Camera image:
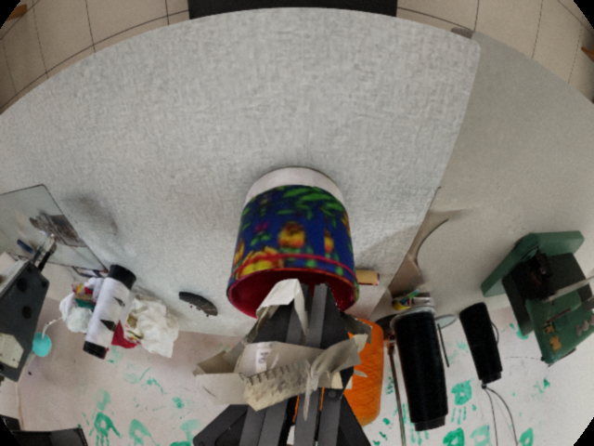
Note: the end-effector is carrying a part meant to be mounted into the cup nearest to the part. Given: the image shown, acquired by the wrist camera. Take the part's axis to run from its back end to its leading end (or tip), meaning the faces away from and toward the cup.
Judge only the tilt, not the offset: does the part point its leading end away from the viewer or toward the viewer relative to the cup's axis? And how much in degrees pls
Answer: 6 deg away
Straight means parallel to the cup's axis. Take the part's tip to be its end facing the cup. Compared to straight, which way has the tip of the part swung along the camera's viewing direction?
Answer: Away from the camera
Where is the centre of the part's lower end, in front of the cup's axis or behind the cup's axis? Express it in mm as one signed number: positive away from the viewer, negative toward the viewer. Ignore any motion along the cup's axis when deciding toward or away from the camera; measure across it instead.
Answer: -13.4
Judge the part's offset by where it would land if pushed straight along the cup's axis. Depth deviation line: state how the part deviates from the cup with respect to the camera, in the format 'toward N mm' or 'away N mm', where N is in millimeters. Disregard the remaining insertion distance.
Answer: toward 13.4 mm
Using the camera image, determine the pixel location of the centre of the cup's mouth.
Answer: (292,301)
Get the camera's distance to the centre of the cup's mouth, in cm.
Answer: 15.2 cm
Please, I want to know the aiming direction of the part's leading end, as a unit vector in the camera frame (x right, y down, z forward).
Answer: [0.02, -0.65, 0.76]
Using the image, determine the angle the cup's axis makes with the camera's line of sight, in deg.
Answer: 64
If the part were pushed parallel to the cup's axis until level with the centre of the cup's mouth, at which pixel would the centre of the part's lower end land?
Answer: (306,291)
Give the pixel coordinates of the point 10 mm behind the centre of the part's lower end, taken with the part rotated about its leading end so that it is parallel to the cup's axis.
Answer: (307,334)
